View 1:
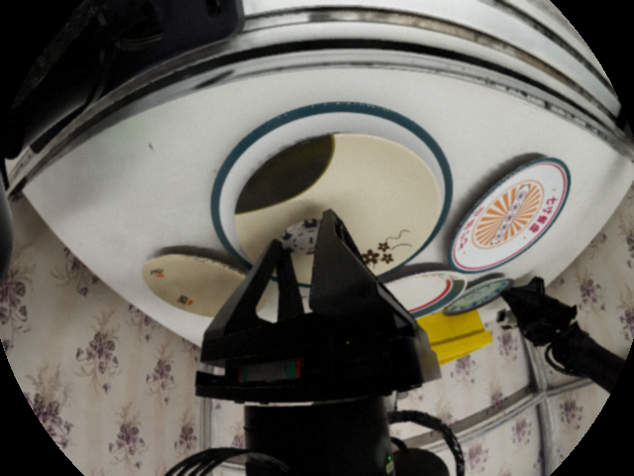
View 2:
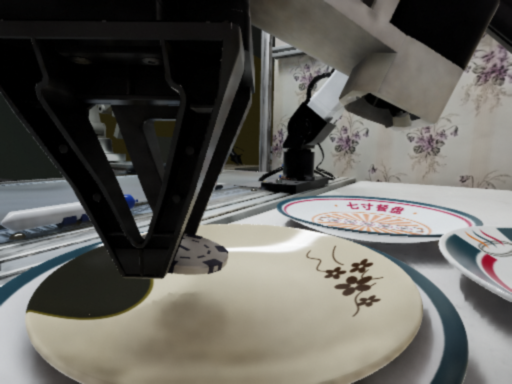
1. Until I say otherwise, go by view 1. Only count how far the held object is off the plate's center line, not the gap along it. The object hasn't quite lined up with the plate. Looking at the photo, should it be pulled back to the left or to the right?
It should be pulled back to the right.
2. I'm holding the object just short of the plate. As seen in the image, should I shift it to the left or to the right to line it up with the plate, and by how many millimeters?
To the right, 22.2 mm
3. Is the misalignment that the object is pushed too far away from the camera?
No
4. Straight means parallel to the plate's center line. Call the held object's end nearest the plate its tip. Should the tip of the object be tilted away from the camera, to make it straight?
Yes
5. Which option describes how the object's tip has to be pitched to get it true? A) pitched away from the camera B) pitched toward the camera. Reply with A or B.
A
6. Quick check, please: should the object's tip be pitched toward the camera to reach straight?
No
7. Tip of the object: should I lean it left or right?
Right.
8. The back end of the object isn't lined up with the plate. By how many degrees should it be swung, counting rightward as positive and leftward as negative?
-6°
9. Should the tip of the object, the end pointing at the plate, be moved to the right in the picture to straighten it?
Yes
